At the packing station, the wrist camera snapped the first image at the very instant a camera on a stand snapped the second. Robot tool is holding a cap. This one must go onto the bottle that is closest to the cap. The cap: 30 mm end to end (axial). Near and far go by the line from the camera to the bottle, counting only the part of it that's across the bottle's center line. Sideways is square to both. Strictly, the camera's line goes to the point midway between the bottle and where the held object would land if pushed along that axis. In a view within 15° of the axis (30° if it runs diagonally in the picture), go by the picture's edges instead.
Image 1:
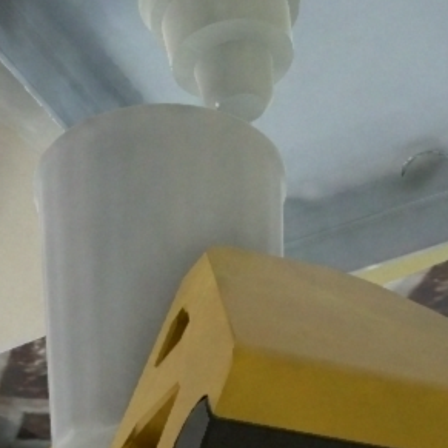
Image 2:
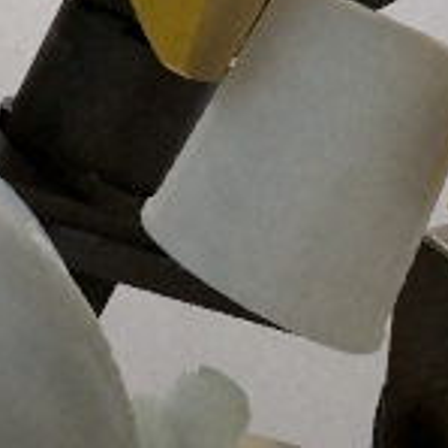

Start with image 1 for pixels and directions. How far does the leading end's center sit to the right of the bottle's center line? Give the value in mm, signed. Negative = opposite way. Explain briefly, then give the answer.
Leading end at (159, 179), bottle at (240, 109)
Gap along the axis ≈ 8.1 mm
Pushed straight on, it lands at (152, 114)
Its miss has a component of 88.5 px to the left
Scale that way ≈ 9.88 px/mm
Offset = 88.5 / 9.88 = 9.0 mm
Final answer: -9.0
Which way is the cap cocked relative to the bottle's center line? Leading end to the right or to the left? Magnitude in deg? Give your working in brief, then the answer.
Leading end at (159, 179)
10 mm back along its center line: (162, 266)
If it were straight, that would be at (168, 265)
The difference has a component of 6.5 px to the left
At about 10.6 px/mm, that's 6.5 / 10.6 = 0.6 mm
Its tail end leans asin(0.6 / 10) = 3° that way, so its leading end points to the right
Final answer: 3° right
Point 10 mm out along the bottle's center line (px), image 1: (253, 189)
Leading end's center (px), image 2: (254, 279)
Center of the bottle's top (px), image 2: (222, 383)
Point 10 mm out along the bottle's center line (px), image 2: (269, 297)
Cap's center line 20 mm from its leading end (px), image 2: (340, 108)
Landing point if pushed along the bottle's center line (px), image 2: (218, 345)
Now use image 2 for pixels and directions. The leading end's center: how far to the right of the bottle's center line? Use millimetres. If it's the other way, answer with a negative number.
-1.9
